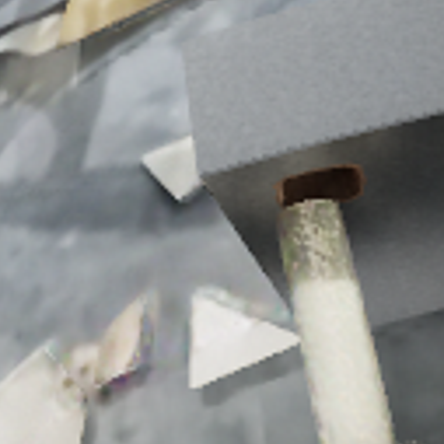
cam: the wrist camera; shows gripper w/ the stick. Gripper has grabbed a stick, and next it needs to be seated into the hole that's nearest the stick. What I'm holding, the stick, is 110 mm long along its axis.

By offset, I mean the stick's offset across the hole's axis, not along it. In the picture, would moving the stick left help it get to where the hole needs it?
No
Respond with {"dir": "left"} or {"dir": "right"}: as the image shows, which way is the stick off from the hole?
{"dir": "left"}
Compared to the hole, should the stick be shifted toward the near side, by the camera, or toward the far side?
Toward the near side, 4 mm.
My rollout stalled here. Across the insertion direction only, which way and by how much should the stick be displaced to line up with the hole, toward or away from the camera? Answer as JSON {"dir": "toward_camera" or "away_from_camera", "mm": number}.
{"dir": "toward_camera", "mm": 4}
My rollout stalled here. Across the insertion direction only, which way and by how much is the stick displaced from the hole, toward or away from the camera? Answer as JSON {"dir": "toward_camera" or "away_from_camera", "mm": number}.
{"dir": "away_from_camera", "mm": 4}
